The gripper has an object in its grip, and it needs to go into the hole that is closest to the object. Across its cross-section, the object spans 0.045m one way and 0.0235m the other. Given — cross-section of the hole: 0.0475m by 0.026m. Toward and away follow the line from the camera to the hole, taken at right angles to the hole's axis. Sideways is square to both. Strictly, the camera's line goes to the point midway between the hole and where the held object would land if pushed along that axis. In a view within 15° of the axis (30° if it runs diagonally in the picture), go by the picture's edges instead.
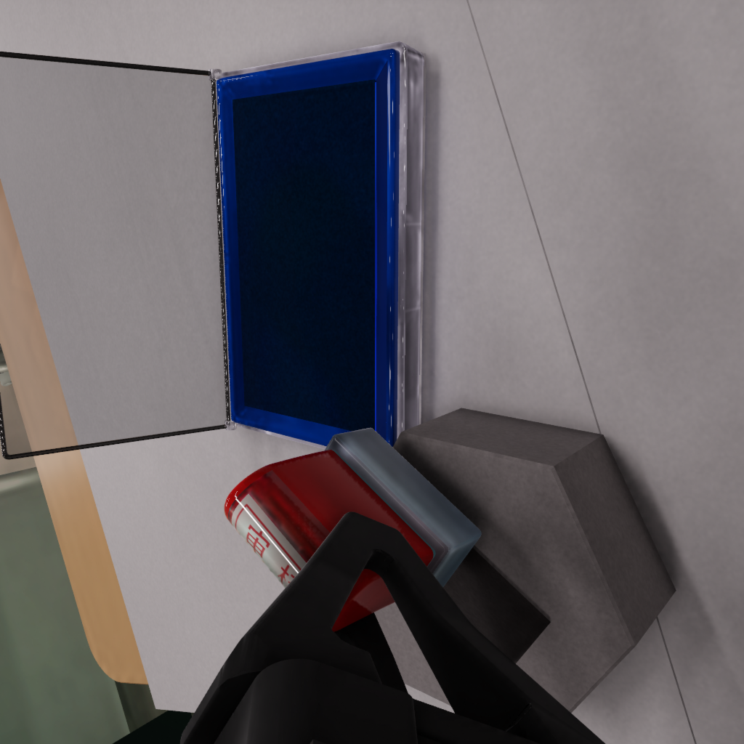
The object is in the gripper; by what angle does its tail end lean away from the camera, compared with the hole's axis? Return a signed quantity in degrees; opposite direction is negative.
-7
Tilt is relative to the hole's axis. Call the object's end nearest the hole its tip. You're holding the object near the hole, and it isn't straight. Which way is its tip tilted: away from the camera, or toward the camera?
away
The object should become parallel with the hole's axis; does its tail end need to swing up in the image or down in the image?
down
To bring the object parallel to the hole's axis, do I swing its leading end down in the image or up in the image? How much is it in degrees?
up, 4°
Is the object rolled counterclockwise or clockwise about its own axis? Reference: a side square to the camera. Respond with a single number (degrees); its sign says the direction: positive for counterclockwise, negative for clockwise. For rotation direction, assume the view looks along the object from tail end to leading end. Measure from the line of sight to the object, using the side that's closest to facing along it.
30
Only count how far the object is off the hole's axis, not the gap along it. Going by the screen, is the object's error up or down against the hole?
The error is up on the screen.
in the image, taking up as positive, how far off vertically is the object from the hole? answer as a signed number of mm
+28.3 mm
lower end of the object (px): (404, 507)
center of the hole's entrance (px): (466, 586)
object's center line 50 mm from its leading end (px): (286, 551)
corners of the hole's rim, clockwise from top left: (428, 501), (552, 619), (506, 674), (392, 558)
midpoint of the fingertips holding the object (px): (355, 558)
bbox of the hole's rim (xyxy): [392, 501, 552, 674]
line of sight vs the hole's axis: 41°
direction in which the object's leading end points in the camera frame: [0.58, -0.05, 0.82]
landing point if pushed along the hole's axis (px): (427, 494)
